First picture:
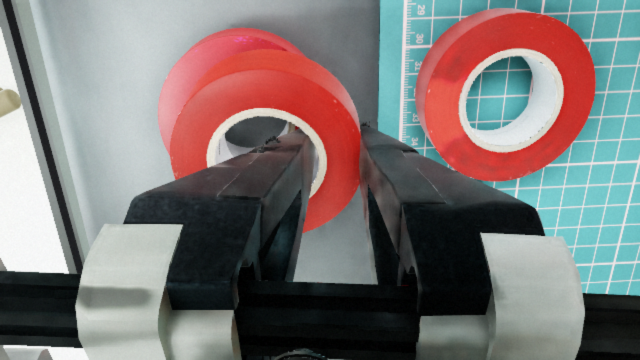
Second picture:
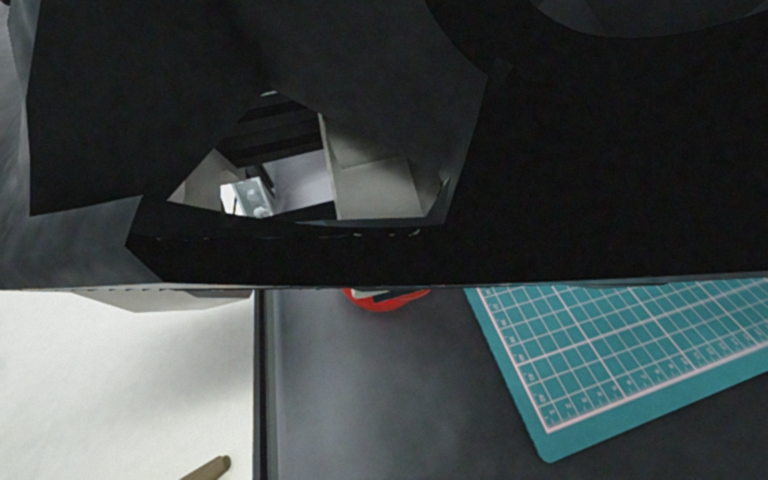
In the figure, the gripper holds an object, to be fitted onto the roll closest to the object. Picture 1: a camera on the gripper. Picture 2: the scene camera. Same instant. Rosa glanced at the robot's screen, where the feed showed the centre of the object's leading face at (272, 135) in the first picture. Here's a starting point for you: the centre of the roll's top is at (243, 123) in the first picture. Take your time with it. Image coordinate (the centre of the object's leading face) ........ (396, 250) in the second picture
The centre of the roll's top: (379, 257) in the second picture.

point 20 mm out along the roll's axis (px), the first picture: (238, 143)
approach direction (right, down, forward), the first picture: [-0.05, -0.41, 0.91]
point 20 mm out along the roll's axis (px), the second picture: (379, 241)
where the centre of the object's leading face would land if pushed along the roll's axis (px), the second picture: (395, 256)
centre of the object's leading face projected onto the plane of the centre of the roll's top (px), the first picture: (273, 127)
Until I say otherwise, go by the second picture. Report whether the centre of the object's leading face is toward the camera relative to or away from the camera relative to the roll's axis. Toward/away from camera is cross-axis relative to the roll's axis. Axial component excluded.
away
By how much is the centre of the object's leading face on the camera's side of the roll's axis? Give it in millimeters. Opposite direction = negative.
-1.7
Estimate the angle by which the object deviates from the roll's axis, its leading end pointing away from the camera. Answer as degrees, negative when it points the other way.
8
